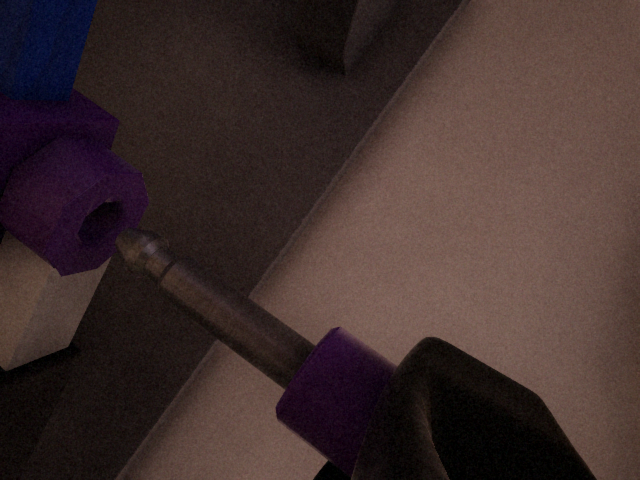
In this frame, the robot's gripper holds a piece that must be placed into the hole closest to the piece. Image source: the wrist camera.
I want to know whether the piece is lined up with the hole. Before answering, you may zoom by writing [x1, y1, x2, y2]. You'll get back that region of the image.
[10, 140, 270, 400]
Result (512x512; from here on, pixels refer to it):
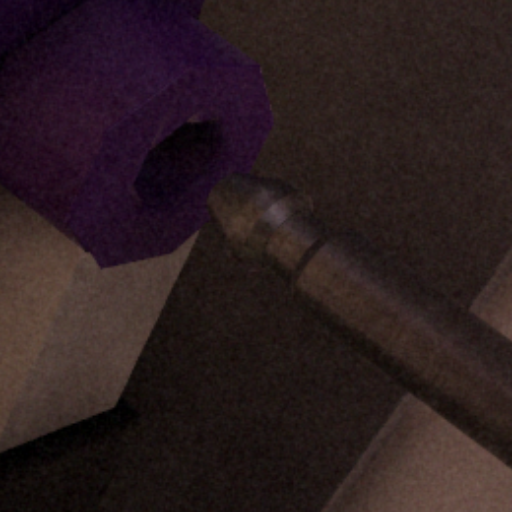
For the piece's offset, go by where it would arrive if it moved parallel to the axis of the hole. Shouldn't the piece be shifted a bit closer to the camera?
No
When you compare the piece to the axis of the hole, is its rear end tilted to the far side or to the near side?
Near side
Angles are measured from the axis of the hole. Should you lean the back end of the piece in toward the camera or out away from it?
away
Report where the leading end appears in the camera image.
[223, 191]
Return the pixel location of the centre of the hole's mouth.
[179, 166]
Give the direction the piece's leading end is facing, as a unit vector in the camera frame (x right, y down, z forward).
[-0.82, -0.54, 0.20]
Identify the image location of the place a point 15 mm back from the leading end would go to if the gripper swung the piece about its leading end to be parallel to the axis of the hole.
[360, 290]
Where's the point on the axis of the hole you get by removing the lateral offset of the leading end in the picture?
[247, 215]
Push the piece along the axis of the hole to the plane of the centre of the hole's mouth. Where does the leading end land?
[151, 140]
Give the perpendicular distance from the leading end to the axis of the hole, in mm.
6.2
